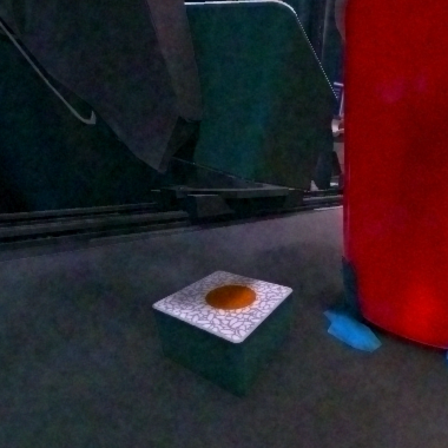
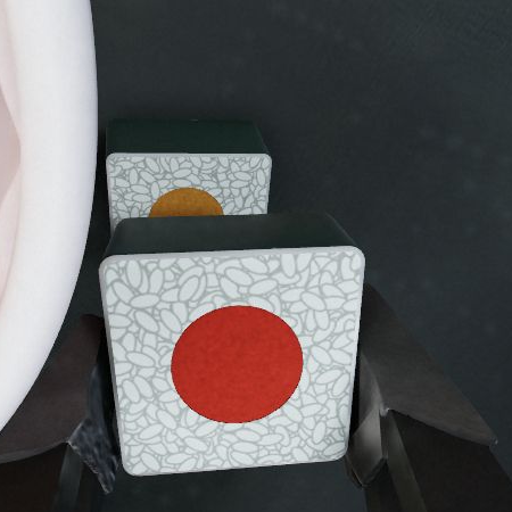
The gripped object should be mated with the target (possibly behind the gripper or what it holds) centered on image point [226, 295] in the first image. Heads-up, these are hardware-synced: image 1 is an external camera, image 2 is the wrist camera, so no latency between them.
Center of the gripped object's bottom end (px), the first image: (223, 168)
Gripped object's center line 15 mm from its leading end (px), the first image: (236, 96)
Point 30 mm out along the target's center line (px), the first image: (219, 207)
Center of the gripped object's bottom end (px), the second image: (228, 314)
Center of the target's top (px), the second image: (189, 229)
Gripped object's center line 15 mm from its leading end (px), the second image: (233, 350)
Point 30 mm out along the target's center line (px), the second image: (204, 305)
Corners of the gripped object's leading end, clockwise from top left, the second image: (113, 217), (335, 211), (325, 399), (132, 407)
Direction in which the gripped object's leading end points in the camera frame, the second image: [-0.07, -0.40, 0.91]
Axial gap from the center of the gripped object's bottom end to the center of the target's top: 40 mm
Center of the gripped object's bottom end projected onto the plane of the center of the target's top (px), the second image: (203, 209)
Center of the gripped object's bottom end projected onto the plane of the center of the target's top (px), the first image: (232, 303)

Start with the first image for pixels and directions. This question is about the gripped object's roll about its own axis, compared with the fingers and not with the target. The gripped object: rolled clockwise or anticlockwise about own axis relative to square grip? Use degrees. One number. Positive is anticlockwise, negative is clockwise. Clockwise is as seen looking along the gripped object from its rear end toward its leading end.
-1

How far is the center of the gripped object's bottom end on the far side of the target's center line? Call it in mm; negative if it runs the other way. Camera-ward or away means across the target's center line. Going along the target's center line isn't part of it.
-6

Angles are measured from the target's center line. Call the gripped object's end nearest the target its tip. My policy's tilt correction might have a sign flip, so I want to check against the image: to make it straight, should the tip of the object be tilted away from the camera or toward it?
The tip should be tilted toward the camera.

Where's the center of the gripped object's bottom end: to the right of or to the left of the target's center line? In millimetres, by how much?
2 mm right

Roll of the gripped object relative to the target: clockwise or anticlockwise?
Anticlockwise

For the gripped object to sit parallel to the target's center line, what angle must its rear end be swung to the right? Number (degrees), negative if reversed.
-15

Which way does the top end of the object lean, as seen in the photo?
Right

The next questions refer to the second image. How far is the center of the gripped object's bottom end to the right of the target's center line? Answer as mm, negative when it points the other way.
4

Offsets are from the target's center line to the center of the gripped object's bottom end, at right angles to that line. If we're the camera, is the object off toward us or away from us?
toward us

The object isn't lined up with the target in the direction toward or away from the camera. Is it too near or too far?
Too near
